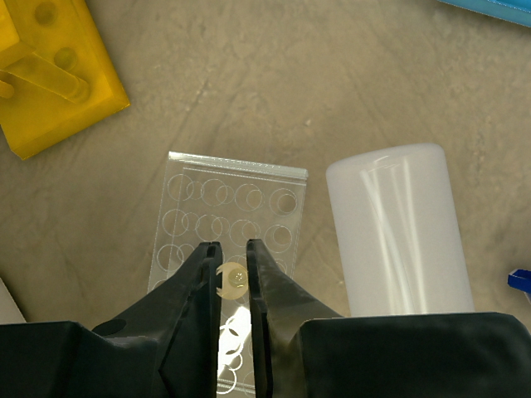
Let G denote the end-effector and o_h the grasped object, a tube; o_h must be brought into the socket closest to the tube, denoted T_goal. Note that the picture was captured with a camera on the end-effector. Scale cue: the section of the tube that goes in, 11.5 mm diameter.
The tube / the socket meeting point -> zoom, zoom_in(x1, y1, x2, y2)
zoom_in(200, 220, 300, 320)
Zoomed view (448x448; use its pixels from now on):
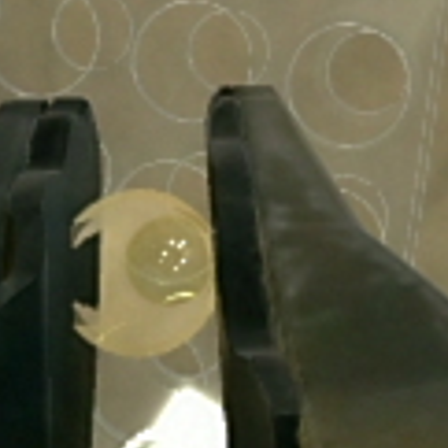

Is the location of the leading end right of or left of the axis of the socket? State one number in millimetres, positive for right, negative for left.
1

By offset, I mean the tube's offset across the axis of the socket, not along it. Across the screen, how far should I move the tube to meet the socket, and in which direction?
1 mm to the left

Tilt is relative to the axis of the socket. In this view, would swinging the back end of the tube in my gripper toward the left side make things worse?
No

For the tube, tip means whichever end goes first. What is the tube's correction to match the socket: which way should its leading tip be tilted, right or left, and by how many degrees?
Right, 9 degrees

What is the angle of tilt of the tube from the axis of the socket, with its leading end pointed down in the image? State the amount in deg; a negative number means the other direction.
8

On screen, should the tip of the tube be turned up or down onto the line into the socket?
up

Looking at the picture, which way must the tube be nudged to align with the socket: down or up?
Up

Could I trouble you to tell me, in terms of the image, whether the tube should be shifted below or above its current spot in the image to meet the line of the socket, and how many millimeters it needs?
Above, 4 mm
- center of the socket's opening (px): [168, 222]
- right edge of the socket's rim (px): [227, 223]
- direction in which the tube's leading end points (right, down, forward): [-0.03, 0.18, 0.98]
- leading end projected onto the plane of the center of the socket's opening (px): [174, 255]
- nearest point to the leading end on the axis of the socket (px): [163, 225]
